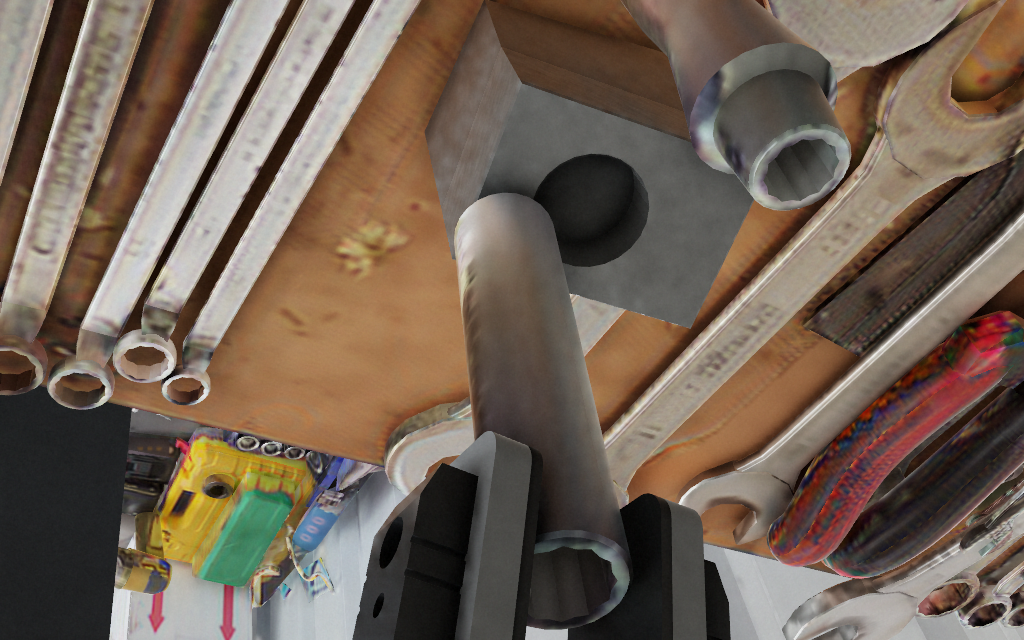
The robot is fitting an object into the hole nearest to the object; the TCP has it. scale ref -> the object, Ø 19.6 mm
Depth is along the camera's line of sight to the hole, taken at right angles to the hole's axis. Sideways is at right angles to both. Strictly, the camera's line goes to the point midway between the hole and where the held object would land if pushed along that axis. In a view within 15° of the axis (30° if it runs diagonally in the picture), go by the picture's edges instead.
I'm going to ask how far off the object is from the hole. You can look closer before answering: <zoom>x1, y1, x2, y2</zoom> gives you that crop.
<zoom>220, 0, 750, 530</zoom>
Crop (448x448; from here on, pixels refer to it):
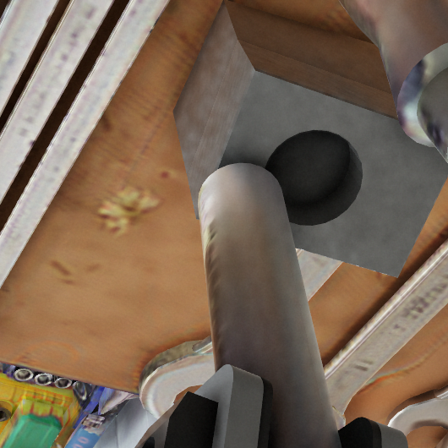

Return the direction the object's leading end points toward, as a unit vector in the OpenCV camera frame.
[-0.09, -0.56, 0.82]

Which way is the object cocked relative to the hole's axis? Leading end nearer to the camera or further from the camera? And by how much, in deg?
Nearer, 6 degrees

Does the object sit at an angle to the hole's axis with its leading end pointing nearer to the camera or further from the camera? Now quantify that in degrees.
Nearer, 6 degrees

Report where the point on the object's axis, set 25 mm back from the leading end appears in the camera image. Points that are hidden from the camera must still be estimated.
(250, 261)

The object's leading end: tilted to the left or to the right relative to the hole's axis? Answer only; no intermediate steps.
Right

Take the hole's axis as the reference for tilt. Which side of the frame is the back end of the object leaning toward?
Left

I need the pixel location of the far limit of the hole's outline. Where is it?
(330, 221)

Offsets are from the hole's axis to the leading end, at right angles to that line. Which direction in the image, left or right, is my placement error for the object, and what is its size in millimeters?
Left, 17.3 mm

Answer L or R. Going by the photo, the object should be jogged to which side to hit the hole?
R

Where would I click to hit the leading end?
(240, 201)

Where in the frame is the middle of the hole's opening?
(312, 179)

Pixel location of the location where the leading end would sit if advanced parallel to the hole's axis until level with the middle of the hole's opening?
(239, 198)

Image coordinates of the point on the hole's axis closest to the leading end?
(314, 181)
